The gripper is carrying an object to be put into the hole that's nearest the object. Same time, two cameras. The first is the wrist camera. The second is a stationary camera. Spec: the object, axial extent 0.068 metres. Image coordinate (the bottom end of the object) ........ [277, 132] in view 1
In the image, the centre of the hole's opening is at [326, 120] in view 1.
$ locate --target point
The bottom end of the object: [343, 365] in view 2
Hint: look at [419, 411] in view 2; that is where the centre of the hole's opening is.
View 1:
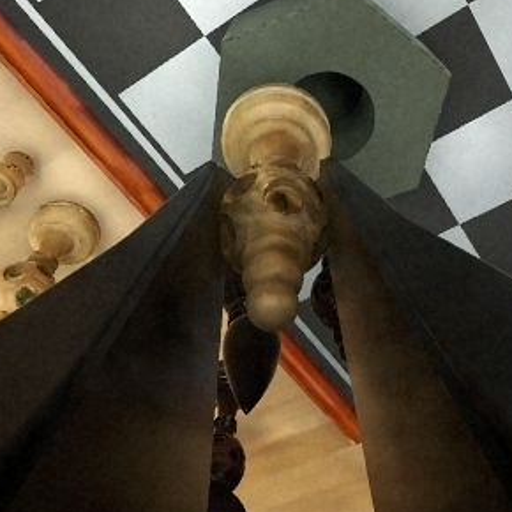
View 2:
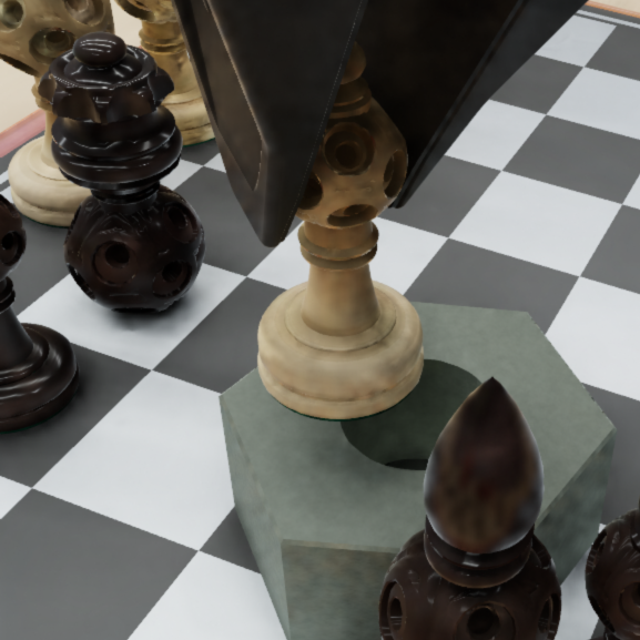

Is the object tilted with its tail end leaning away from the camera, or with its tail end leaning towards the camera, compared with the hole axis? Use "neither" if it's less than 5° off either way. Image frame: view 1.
neither
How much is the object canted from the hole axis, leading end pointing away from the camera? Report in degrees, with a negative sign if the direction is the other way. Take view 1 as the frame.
0
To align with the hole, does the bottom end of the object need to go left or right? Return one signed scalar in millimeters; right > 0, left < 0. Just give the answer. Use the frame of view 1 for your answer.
+13.7
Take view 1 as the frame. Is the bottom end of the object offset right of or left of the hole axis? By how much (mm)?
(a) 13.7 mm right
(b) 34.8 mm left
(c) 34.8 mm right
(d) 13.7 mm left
d
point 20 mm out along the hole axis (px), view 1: [330, 150]
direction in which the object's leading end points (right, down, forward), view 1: [0.01, -0.43, 0.90]
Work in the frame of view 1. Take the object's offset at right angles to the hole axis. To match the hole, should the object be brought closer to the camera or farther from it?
Farther
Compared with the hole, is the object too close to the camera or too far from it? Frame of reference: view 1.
Too close
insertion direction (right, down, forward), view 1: [0.02, -0.43, 0.90]
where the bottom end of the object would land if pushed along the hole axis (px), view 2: [345, 428]
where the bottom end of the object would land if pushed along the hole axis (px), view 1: [279, 110]
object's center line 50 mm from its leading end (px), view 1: [271, 251]
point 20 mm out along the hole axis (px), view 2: [421, 331]
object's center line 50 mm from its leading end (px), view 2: [334, 114]
